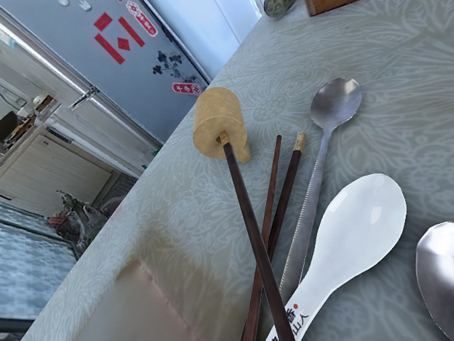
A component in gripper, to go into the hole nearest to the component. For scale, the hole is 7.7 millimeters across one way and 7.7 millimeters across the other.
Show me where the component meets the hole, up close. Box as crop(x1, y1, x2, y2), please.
crop(180, 90, 280, 190)
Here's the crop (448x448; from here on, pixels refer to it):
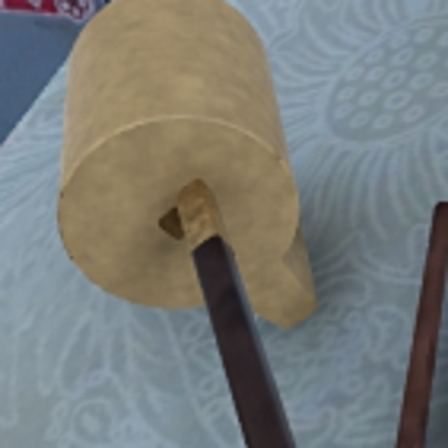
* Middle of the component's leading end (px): (194, 194)
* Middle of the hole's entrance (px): (179, 222)
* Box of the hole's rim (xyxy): [154, 202, 204, 242]
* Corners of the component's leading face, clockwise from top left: (171, 193), (197, 173), (217, 195), (191, 215)
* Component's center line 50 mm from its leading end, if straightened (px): (211, 372)
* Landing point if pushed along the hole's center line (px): (193, 187)
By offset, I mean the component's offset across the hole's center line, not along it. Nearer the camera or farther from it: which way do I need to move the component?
Farther from it.
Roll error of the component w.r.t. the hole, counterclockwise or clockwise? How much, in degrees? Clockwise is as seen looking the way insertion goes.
Unclear from this view: probably between 21° clockwise and 8° counterclockwise. A closer look or another angle would help.
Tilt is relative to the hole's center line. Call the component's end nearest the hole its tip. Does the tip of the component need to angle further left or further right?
Further right
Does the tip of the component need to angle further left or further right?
Further right
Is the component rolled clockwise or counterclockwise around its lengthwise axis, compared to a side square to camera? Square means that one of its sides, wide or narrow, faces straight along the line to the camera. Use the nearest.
Counterclockwise
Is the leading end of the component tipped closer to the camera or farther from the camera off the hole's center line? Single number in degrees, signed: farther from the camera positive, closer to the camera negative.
6
